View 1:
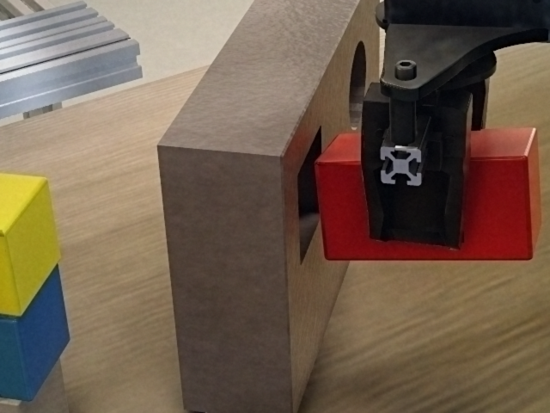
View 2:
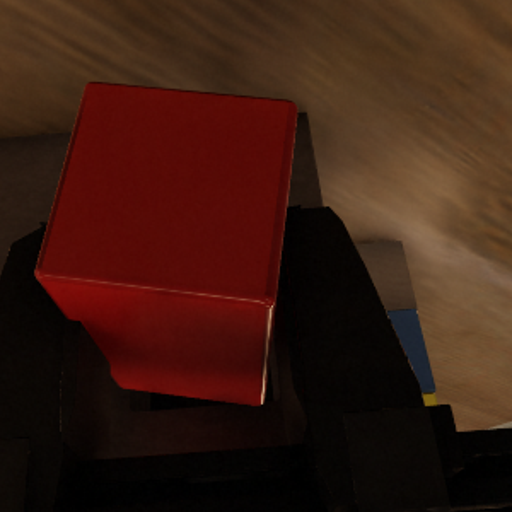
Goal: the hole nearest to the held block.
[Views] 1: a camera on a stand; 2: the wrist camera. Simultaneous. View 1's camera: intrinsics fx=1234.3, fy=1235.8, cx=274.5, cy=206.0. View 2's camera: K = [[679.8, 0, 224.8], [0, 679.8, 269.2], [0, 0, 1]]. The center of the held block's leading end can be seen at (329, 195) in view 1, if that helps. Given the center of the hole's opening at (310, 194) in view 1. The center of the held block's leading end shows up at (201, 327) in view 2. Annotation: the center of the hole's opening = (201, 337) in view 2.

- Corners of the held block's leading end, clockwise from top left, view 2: (144, 254), (279, 270), (263, 408), (117, 388)
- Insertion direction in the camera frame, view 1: [-0.97, -0.10, 0.23]
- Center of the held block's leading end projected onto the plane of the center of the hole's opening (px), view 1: (310, 193)
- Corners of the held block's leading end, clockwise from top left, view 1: (336, 132), (346, 226), (322, 261), (311, 161)
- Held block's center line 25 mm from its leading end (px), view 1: (411, 194)
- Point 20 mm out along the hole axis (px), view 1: (375, 201)
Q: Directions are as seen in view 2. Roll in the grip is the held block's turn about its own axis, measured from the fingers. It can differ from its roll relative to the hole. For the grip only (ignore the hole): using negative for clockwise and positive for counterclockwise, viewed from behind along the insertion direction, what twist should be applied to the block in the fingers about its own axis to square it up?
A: 12°
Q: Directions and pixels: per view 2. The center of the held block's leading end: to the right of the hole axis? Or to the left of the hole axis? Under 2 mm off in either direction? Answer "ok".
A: ok
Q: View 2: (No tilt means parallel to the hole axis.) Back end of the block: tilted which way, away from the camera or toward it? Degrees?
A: Toward the camera, 8°
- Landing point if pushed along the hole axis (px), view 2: (203, 339)
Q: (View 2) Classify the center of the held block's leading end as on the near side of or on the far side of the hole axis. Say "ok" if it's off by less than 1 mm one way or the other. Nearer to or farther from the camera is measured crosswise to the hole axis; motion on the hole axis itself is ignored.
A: ok
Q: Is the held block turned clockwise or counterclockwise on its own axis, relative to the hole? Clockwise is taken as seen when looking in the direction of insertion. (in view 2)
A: Clockwise
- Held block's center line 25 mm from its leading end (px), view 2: (192, 284)
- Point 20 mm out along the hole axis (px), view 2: (193, 294)
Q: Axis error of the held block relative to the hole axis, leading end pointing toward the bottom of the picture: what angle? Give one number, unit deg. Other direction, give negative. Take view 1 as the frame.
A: 6
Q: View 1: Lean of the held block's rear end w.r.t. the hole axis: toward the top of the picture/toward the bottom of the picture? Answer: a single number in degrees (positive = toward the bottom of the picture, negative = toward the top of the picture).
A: -6
